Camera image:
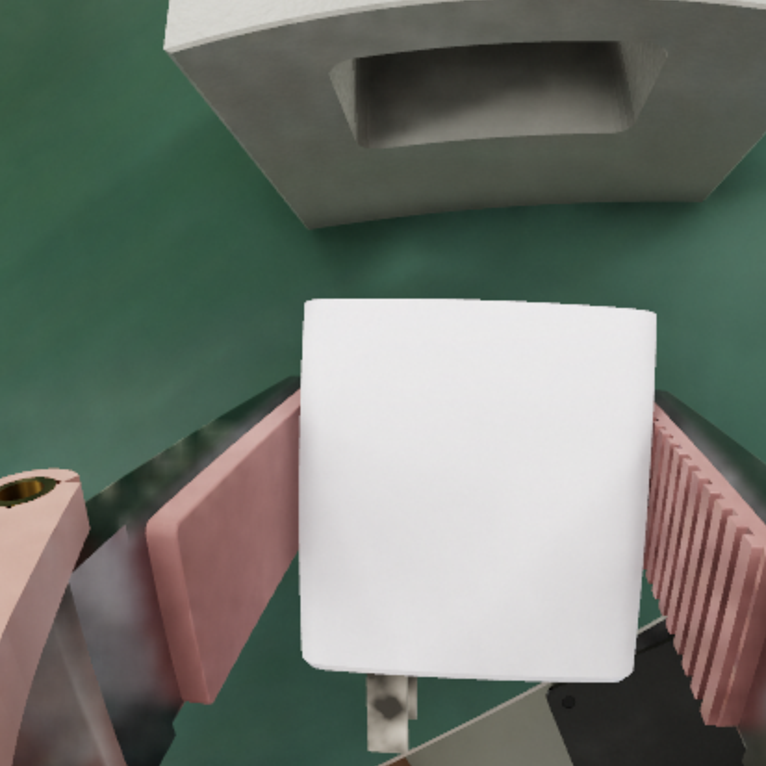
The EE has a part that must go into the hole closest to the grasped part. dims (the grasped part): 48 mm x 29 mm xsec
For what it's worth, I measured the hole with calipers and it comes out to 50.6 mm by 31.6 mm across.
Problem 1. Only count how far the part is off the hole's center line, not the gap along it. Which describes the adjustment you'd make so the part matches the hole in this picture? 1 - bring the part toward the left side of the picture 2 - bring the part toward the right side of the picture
2
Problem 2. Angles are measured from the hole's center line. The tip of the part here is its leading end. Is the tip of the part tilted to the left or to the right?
The tip is tilted to the right.
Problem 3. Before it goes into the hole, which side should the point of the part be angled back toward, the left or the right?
It should be angled back toward the left.
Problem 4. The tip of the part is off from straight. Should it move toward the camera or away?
away
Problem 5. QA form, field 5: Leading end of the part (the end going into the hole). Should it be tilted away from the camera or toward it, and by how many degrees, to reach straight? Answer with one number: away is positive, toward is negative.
2.5°
